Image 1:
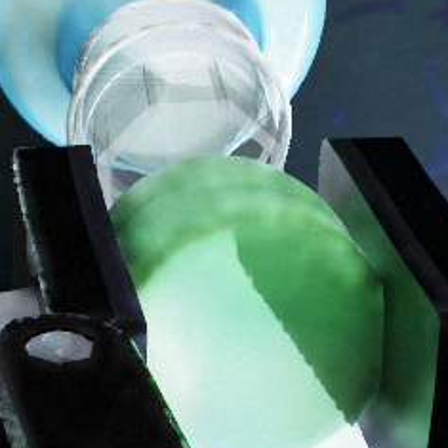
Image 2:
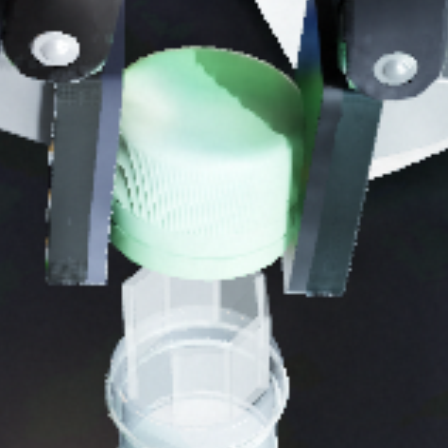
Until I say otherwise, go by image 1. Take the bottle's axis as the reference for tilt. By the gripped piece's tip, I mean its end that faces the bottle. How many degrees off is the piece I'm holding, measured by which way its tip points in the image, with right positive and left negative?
-7°

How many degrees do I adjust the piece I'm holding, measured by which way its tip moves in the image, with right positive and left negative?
7°

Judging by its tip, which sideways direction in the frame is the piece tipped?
Left

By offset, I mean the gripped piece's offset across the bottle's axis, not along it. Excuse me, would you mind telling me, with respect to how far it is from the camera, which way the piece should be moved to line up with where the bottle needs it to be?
Nearer the camera

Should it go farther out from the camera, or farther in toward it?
Farther in toward the camera, 2 mm.

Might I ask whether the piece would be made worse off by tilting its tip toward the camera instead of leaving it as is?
No

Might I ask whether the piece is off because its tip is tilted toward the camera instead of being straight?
No
